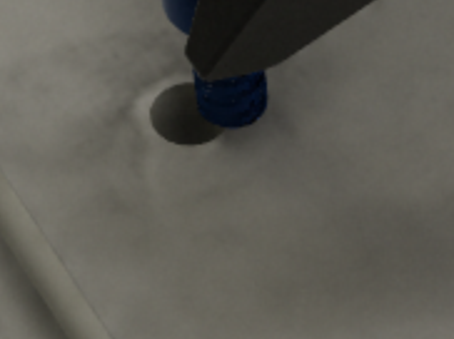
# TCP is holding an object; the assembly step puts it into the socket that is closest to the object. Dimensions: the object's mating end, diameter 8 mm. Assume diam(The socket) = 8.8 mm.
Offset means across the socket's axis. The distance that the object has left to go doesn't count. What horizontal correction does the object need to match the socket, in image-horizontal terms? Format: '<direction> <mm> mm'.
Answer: left 4.8 mm
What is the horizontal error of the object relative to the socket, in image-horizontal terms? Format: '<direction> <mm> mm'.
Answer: right 4.8 mm
